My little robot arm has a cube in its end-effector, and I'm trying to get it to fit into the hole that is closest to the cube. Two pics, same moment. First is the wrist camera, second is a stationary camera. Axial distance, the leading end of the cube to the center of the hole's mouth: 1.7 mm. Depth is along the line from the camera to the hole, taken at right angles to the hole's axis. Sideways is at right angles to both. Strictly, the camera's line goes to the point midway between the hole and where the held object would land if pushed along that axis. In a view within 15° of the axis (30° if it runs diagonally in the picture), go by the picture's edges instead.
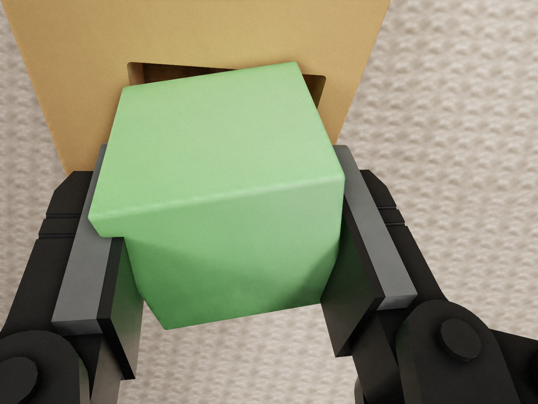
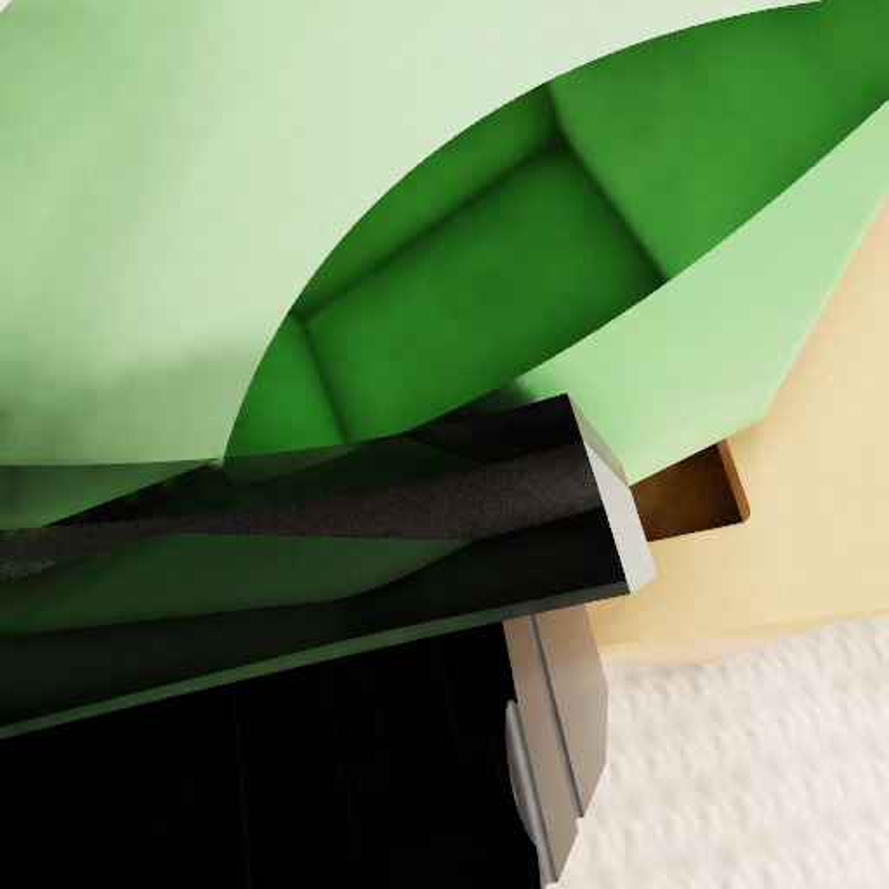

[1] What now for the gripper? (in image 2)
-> Swing the cube's back end 4° toward the bottom of the picture and 2° to the far side, pivoting on its leading end. Roll it 13° clockwise, as seen from its back end. Shift the cube 2.0 mm toward the bottom of the picture. Then push it straight in.
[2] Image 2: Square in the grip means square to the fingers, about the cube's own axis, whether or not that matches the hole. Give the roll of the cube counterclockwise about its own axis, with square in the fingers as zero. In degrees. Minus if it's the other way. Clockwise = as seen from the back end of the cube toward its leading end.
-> 12
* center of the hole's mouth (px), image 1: (225, 145)
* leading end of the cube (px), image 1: (225, 143)
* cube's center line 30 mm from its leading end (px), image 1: (234, 241)
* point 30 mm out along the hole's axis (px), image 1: (234, 247)
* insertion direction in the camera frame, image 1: [-0.13, -0.76, 0.63]
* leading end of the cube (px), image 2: (485, 359)
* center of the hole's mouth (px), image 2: (474, 374)
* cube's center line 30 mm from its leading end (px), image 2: (294, 155)
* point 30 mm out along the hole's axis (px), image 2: (255, 222)
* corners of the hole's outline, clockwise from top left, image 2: (306, 288), (614, 123), (754, 520), (345, 605)
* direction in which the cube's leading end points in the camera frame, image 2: [0.40, 0.20, 0.89]
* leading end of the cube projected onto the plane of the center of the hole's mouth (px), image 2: (492, 364)
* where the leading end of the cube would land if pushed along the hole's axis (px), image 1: (224, 138)
